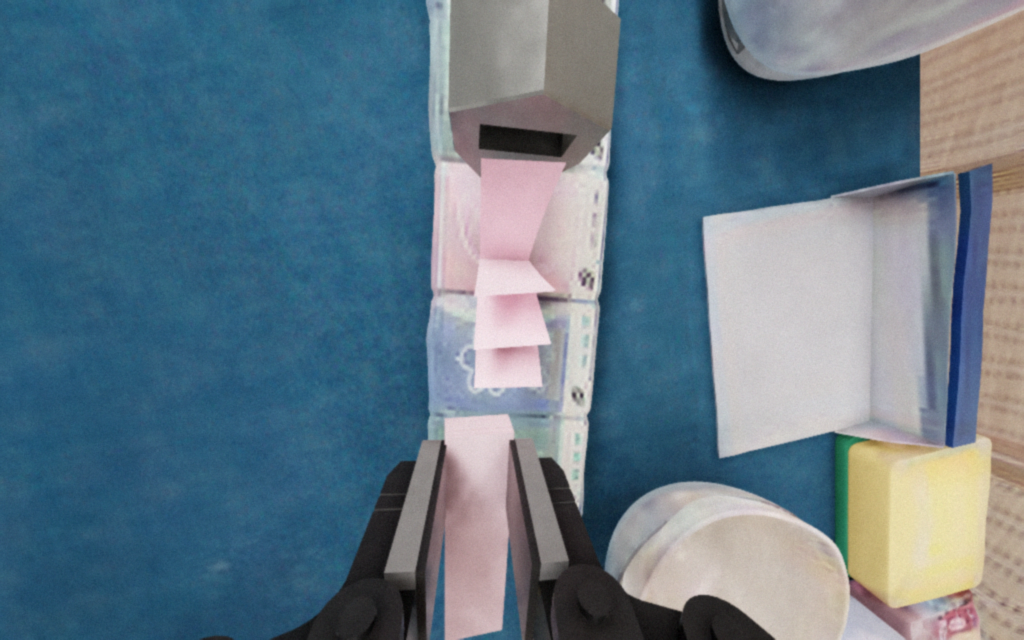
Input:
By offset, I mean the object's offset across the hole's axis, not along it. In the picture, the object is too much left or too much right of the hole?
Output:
Too much left
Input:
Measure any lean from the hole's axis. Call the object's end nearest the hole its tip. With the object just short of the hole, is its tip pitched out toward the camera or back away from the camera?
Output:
Out toward the camera
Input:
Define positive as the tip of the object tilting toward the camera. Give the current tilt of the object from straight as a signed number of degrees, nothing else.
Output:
8
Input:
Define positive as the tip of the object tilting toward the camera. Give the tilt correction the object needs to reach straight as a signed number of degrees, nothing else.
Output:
-8
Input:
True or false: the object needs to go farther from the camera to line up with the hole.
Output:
False
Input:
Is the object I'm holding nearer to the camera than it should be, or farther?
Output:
It's farther than it should be.
